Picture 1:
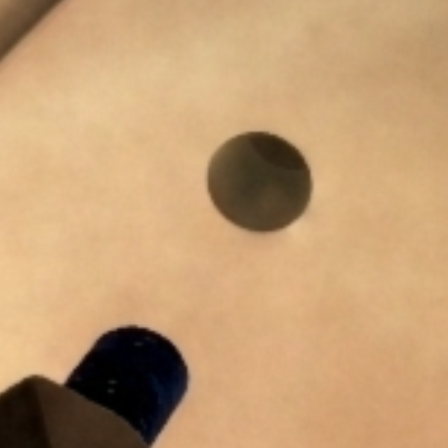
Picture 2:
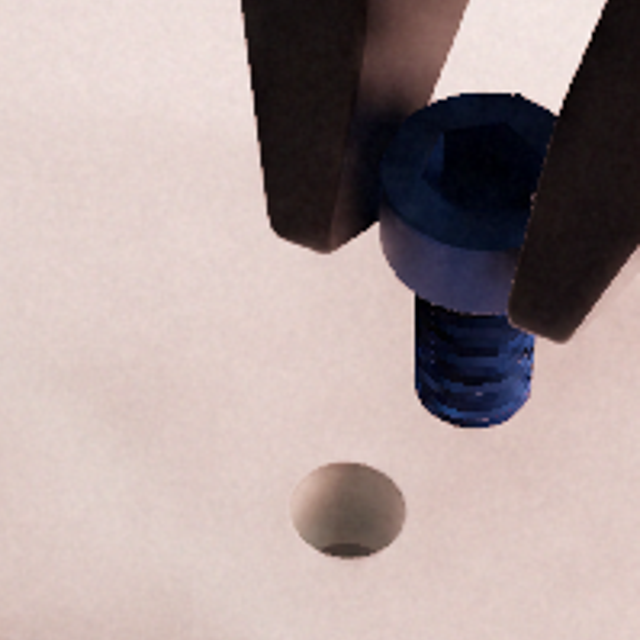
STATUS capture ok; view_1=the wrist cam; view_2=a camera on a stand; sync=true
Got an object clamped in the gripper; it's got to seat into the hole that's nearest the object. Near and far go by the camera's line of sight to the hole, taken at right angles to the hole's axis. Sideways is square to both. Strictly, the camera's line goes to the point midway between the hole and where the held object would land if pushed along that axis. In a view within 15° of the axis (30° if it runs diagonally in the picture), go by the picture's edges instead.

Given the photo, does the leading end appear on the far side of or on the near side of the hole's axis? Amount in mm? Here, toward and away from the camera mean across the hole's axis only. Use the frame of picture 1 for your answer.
9.0 mm to the far side
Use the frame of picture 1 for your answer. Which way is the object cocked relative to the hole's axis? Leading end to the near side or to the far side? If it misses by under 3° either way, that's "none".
none
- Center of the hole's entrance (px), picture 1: (258, 182)
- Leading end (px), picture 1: (139, 370)
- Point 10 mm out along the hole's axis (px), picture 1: (230, 230)
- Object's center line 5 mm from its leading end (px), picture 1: (118, 399)
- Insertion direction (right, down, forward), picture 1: [0.34, -0.51, 0.79]
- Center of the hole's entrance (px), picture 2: (346, 508)
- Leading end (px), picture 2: (472, 384)
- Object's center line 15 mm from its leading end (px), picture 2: (479, 276)
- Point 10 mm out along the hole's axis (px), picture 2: (346, 446)
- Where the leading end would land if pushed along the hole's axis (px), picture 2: (462, 522)
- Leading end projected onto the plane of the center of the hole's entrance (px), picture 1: (205, 258)
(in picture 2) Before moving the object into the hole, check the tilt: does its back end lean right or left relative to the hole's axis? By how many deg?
0.2° left
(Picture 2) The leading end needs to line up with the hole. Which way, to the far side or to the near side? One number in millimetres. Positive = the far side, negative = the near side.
0.6
